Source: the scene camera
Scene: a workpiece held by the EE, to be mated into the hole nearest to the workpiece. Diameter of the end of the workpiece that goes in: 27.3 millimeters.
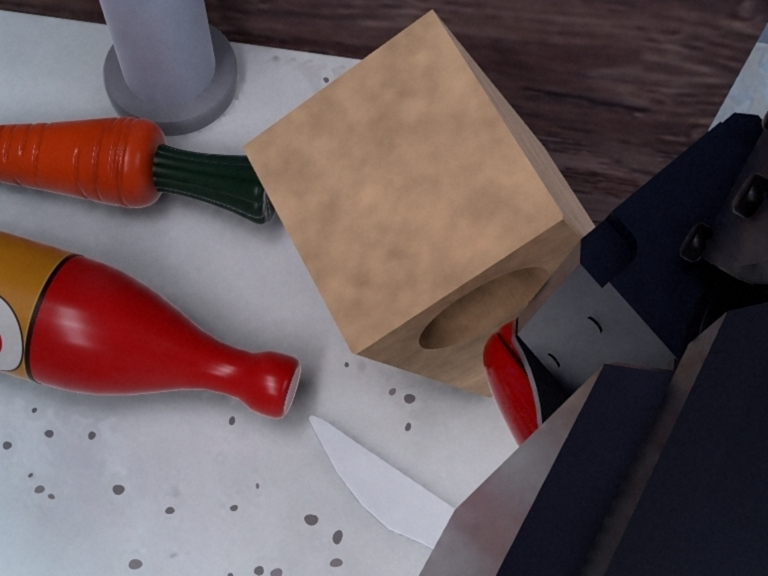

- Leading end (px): (498, 330)
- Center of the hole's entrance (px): (483, 309)
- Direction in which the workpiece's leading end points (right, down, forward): [-0.62, -0.73, 0.30]
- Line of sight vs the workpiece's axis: 78°
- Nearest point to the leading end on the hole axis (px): (496, 331)
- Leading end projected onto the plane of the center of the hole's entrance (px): (485, 308)
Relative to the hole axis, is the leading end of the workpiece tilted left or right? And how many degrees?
Left, 11°
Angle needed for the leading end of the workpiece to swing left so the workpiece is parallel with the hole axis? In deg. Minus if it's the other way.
-11
